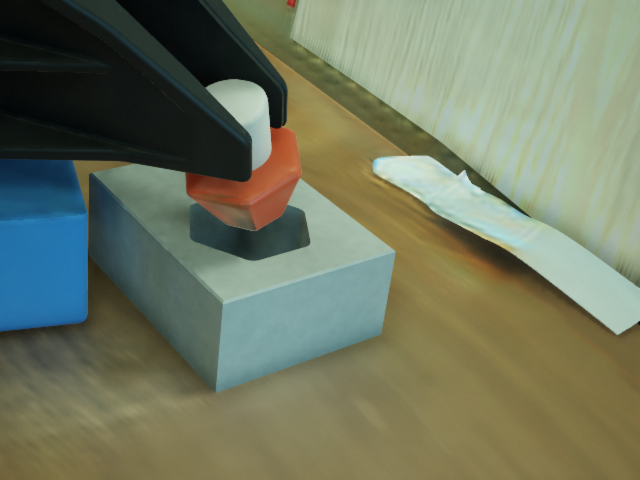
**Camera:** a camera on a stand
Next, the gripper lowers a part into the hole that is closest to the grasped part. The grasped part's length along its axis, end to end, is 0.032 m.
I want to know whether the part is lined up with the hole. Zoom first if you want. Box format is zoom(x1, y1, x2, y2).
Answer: zoom(130, 80, 410, 360)
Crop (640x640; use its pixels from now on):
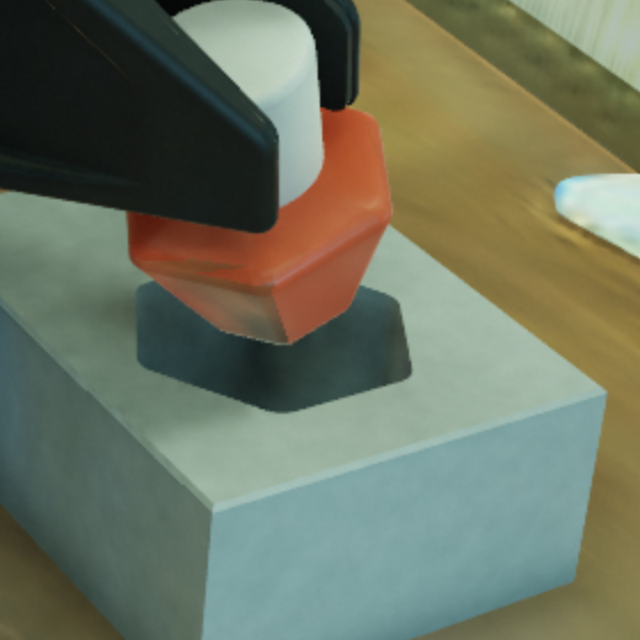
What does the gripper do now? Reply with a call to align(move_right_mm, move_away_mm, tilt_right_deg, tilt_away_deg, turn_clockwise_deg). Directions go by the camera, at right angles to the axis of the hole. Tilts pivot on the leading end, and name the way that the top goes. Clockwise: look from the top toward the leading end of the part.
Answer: align(-0.6, 0.3, 14, 16, 0)
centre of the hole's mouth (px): (272,330)
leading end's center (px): (281,294)
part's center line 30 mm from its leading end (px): (226,68)
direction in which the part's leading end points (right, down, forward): [0.13, 0.68, 0.72]
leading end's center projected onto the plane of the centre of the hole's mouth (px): (278,332)
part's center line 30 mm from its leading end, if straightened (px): (307,24)
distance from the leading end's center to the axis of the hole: 0.7 mm
